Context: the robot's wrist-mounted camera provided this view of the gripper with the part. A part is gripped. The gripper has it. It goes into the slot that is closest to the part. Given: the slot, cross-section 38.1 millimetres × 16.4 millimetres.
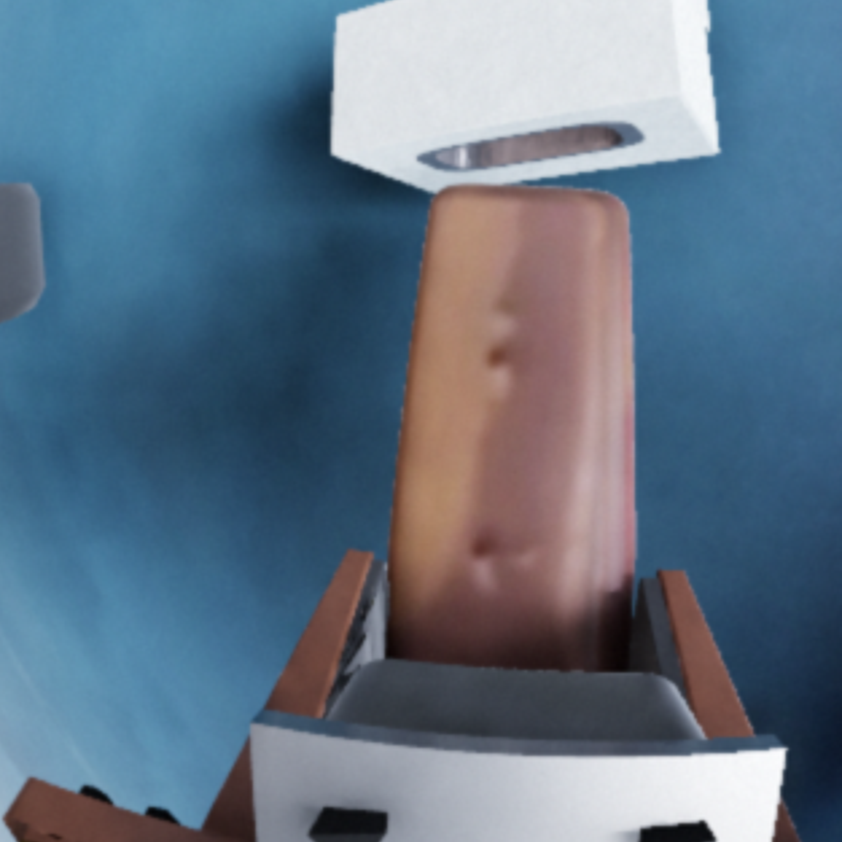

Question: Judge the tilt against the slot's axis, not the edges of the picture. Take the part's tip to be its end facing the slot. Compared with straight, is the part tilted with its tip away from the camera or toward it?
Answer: It's tilted with its tip away from the camera.

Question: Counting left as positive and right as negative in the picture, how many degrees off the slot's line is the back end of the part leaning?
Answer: 5.9°

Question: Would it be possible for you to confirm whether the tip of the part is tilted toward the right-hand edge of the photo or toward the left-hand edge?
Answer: It is tilted toward the right-hand edge.

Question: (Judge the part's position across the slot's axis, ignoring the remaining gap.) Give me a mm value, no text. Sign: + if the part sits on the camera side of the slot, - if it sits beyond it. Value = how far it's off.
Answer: 11

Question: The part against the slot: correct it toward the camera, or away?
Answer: away

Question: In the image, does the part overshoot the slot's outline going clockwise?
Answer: Yes.
